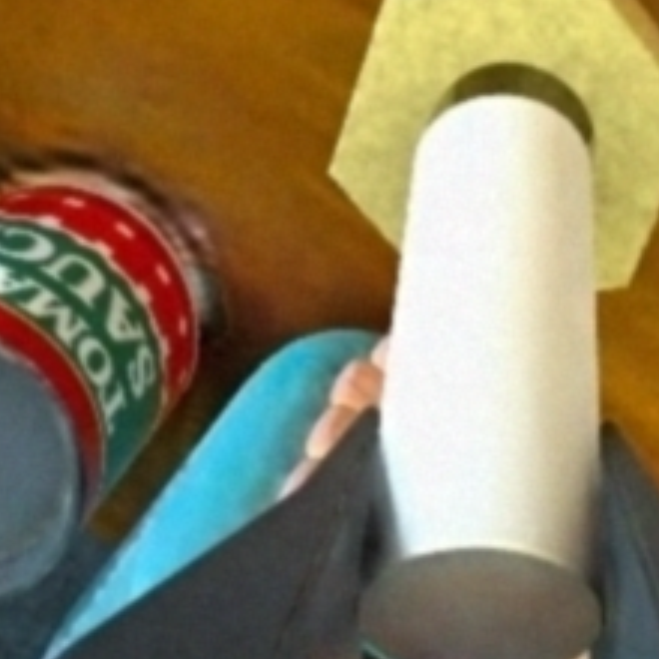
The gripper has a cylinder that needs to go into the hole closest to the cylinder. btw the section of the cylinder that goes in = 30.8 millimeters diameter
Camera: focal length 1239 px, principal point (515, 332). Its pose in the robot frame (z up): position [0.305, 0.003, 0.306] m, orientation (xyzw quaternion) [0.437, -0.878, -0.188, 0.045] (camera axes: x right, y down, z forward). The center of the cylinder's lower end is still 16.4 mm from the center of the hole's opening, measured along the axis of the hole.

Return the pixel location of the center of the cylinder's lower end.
(502, 167)
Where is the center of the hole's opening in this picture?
(510, 146)
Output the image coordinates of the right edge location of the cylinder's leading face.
(590, 165)
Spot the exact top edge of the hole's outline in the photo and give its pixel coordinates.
(510, 60)
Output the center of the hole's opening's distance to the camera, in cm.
23.2 cm
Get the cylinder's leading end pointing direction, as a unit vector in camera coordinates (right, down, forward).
[0.01, -0.69, 0.72]
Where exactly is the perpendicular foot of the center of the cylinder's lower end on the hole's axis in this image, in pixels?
(502, 168)
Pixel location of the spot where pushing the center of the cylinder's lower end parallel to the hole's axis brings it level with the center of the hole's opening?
(510, 145)
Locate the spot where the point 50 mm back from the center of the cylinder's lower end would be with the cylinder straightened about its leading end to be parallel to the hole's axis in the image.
(467, 258)
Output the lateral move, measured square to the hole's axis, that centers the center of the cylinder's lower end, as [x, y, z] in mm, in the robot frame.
[-0.2, 0.2, 0.0]
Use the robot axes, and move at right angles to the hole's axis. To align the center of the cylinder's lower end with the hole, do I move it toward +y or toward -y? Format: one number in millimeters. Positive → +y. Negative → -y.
0
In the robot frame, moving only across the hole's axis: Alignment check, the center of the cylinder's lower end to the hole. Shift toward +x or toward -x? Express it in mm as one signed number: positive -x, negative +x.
0
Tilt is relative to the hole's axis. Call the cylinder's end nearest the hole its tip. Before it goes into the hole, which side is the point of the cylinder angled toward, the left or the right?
It's angled toward the left.
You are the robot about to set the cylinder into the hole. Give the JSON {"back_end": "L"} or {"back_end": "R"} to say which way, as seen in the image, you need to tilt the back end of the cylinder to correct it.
{"back_end": "L"}
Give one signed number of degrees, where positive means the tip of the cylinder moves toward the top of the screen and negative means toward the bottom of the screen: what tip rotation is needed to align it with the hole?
-22
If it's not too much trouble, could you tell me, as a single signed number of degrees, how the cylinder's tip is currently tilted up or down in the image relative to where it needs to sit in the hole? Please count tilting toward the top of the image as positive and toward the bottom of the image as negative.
+22°
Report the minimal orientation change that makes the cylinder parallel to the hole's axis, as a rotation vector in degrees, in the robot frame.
[10, 20, 0]
